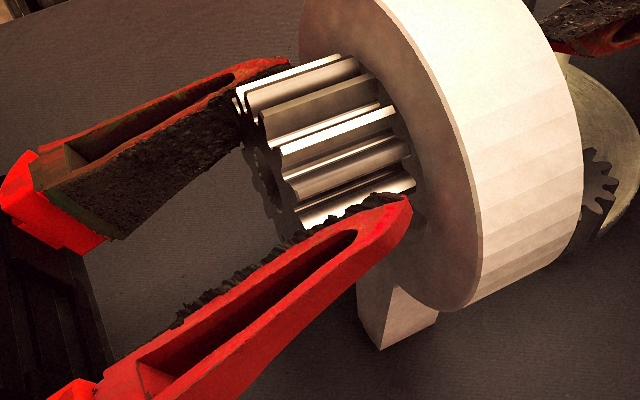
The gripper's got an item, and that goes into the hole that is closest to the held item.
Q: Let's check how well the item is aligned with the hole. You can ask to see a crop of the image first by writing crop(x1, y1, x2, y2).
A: crop(60, 0, 450, 390)
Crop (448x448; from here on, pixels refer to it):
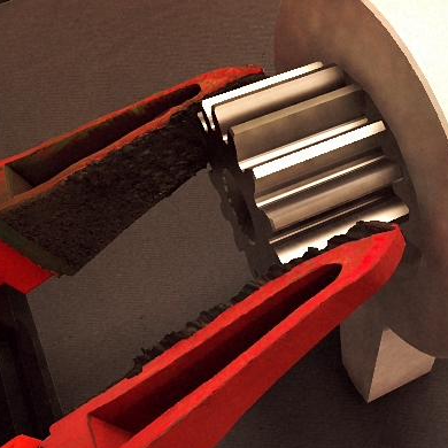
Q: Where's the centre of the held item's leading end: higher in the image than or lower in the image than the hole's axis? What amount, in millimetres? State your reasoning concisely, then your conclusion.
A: Leading end at (352, 162), hole at (357, 176)
Gap along the axis ≈ 0.8 mm
Pushed straight in, it lands at (356, 161)
Its miss has a component of 15.1 px up in the image
Scale that way ≈ 4.87 px/mm
Offset = 15.1 / 4.87 = 3.1 mm
So: higher, 3.1 mm
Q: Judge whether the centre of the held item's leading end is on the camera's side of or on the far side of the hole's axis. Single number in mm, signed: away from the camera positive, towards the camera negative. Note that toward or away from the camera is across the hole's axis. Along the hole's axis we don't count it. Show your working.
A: Leading end at (352, 162), hole at (357, 176)
Gap along the axis ≈ 0.8 mm
Pushed straight in, it lands at (356, 161)
Its miss has a component of 4.1 px towards the camera
Scale that way ≈ 1.76 px/mm
Offset = 4.1 / 1.76 = 2.3 mm
So: -2.3
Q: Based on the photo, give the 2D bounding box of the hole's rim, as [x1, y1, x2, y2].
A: [306, 65, 422, 282]
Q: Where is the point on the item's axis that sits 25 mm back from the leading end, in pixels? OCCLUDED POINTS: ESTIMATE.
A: (240, 206)
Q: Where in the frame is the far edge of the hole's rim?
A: (324, 189)
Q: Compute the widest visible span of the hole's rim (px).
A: 230 px
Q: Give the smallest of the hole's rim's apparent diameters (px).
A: 84 px
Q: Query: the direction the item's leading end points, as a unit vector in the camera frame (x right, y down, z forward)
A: [0.89, -0.37, 0.26]
